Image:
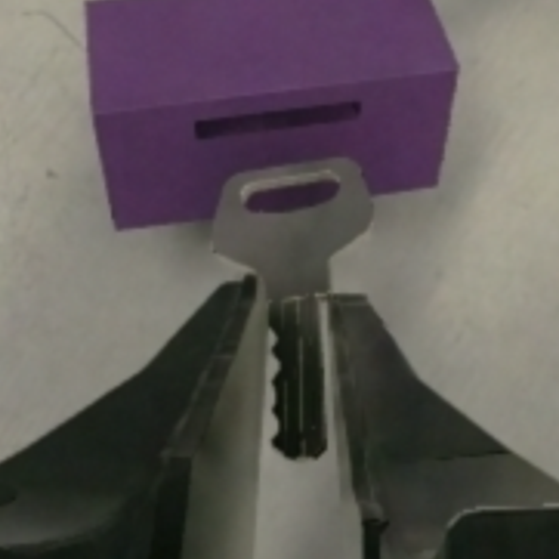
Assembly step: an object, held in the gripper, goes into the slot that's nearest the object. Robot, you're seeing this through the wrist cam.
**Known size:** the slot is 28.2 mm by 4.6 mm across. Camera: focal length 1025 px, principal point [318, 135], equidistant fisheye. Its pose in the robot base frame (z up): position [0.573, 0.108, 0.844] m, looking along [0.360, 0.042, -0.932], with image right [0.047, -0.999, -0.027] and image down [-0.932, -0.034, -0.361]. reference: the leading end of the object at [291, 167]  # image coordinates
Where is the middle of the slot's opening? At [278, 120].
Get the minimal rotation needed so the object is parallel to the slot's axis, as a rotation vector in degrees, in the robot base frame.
[4, -1, 9]
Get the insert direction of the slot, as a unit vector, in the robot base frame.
[0.91, 0.25, -0.34]
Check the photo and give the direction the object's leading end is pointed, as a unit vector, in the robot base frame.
[0.93, 0.09, -0.36]
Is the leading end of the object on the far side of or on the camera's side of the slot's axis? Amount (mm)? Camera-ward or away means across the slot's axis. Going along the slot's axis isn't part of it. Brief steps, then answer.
Leading end at [291, 167], slot at [278, 120]
Gap along the axis ≈ 12.4 mm
Pushed straight in, it lands at [277, 111]
Its miss has a component of 8.2 px towards the camera
Scale that way ≈ 4.04 px/mm
Offset = 8.2 / 4.04 = 2.0 mm
So: Camera's side, 2.0 mm
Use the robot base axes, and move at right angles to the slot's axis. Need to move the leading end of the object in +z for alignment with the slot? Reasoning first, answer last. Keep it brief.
Move right ≈ -0.3 mm, along [0.27, -0.96, 0.03]
Move away from the camera ≈ 2.0 mm, along [-0.32, -0.12, -0.94]
z: -0.3 × 0.03 + 2.0 × -0.94 = -1.9 mm
So: No
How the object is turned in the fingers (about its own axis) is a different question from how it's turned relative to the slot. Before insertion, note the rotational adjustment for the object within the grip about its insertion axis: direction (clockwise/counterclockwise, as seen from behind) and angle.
Clockwise, 10°
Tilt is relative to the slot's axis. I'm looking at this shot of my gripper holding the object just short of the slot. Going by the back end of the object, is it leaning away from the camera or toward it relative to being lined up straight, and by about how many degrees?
Toward the camera, 2°
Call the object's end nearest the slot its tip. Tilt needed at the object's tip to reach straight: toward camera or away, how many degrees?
Toward, 2°
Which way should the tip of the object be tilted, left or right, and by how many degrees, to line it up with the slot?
Left, 9 degrees
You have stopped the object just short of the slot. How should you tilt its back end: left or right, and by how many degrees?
Right, 9°
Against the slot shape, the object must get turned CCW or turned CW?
CW
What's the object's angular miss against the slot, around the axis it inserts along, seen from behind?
13 degrees counterclockwise
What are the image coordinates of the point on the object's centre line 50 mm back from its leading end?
[298, 459]
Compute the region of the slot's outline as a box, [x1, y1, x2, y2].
[193, 100, 360, 140]
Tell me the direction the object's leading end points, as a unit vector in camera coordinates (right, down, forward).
[-0.03, -0.74, 0.68]
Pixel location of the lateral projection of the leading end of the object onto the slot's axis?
[291, 176]
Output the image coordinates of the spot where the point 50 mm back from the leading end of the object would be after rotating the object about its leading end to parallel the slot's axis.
[361, 455]
